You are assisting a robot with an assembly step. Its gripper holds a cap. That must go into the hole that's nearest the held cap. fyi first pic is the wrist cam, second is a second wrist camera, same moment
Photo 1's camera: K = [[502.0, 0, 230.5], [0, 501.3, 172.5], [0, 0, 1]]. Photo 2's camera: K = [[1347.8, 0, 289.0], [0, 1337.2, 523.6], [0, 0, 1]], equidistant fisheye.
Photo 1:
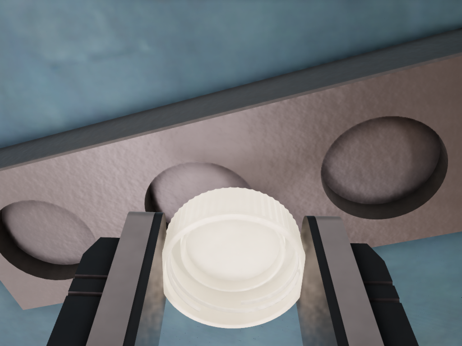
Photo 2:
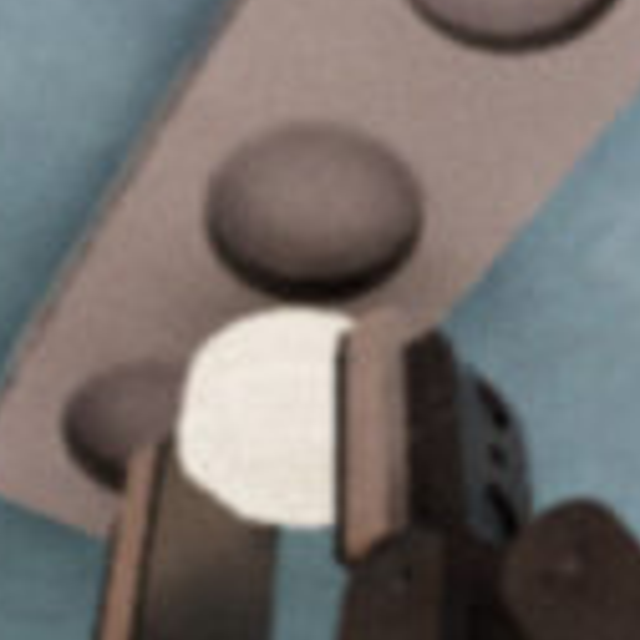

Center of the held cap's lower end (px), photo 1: (232, 241)
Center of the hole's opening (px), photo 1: (201, 209)
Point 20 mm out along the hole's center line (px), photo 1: (191, 262)
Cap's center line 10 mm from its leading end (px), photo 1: (233, 272)
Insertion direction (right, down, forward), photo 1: [0.06, -0.55, 0.83]
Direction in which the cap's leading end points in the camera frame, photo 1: [0.00, -0.51, 0.86]
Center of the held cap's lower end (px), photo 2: (299, 389)
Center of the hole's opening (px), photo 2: (313, 216)
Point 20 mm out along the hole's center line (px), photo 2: (311, 301)
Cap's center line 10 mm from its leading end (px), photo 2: (297, 445)
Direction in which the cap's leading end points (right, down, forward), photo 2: [0.03, -0.77, 0.64]
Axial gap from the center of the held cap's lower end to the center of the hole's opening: 22 mm
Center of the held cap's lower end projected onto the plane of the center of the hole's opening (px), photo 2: (302, 292)
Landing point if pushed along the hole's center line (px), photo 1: (237, 184)

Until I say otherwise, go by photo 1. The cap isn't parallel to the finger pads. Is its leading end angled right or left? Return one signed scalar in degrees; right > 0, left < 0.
0

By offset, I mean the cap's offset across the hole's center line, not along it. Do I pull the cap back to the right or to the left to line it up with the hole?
left

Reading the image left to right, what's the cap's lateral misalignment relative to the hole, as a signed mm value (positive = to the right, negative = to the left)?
+8 mm

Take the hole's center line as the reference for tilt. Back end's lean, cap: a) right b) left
a

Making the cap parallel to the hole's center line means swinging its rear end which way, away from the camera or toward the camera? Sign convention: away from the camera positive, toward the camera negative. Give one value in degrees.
4

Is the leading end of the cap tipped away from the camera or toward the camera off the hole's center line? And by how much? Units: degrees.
Away, 4 degrees

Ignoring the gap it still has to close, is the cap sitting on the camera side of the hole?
Yes

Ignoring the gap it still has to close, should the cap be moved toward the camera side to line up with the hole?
No

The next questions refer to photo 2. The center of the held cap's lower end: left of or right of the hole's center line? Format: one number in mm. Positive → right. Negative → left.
-1

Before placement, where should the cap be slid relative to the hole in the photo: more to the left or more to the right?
It should be slid more to the right.
